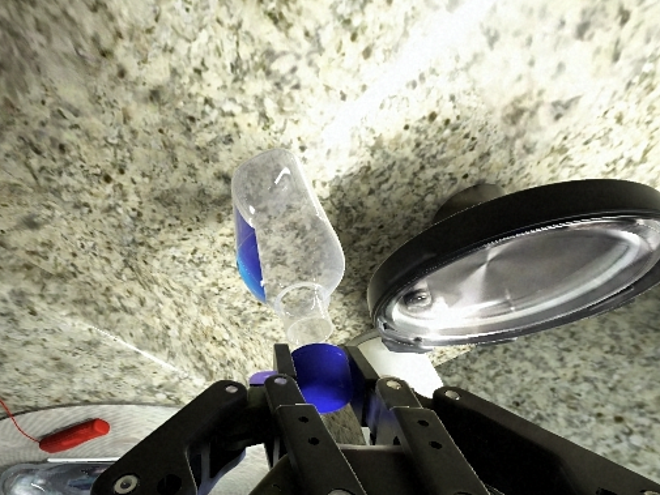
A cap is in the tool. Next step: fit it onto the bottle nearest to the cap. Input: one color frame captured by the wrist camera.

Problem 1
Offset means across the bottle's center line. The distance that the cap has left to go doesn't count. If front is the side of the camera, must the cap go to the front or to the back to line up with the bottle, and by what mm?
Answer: To the front, 2.1 mm.

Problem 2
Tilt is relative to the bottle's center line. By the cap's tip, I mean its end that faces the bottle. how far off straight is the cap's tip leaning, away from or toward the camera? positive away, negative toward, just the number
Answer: +4.1°

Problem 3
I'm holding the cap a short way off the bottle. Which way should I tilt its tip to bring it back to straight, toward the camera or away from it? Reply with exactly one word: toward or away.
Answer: toward

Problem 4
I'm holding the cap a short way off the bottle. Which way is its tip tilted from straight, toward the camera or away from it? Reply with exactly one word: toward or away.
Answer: away

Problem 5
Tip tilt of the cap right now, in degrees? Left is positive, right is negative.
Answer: -5.1°

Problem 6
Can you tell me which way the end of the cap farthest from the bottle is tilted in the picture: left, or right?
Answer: Left
